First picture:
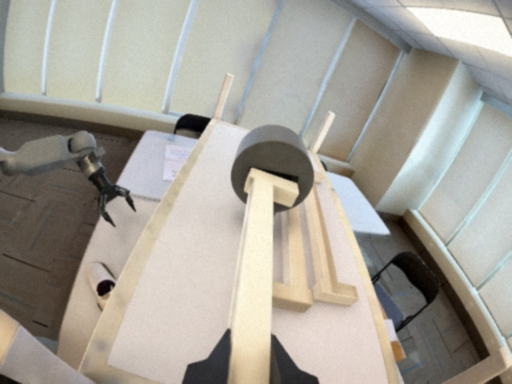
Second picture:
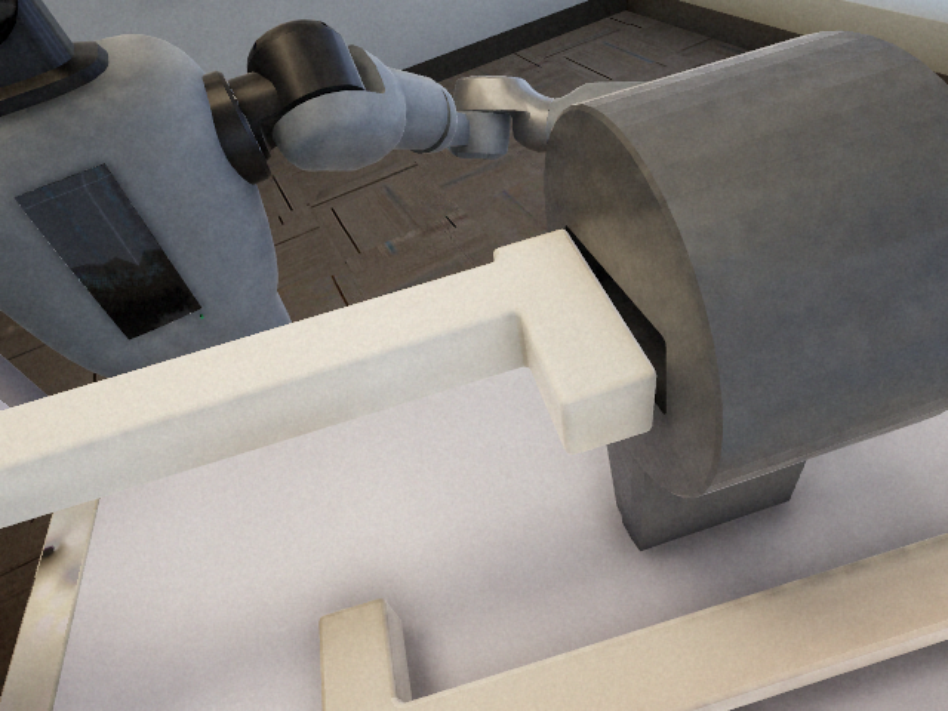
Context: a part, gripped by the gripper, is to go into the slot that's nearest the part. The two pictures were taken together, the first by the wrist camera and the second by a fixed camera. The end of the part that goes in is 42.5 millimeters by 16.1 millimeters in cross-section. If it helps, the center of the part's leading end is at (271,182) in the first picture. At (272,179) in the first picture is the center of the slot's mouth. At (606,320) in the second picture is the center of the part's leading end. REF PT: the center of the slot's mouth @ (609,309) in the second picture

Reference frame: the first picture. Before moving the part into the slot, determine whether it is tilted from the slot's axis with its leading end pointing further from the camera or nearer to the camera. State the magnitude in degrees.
0°
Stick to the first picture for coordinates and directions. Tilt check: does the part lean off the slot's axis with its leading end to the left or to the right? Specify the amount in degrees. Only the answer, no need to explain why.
1° right
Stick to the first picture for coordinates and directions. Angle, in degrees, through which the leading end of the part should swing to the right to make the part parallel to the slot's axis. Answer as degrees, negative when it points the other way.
-1
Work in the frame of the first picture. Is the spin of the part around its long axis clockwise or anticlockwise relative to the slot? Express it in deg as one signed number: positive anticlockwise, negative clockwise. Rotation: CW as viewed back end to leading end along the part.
-8
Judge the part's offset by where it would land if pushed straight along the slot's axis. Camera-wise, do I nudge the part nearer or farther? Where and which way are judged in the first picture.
nearer
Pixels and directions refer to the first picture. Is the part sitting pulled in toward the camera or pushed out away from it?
Pushed out away from the camera, 2 mm.
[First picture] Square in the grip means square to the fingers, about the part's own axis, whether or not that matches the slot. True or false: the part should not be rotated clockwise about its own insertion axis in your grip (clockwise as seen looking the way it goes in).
True
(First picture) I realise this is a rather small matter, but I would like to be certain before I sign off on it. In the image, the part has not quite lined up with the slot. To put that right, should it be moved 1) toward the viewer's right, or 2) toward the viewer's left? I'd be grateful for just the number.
1
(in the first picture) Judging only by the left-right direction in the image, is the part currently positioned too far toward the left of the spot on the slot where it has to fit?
Yes
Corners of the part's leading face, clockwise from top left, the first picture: (251,166), (297,183), (290,197), (245,182)
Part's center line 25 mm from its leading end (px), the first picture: (271,199)
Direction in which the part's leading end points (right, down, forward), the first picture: [0.07, -0.55, 0.84]
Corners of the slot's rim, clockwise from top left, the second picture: (564,222), (666,340), (666,417), (572,289)
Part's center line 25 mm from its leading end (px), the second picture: (480,359)
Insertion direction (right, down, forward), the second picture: [0.95, -0.30, 0.05]
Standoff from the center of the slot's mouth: 1 mm
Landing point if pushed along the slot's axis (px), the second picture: (609,319)
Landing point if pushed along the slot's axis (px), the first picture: (271,182)
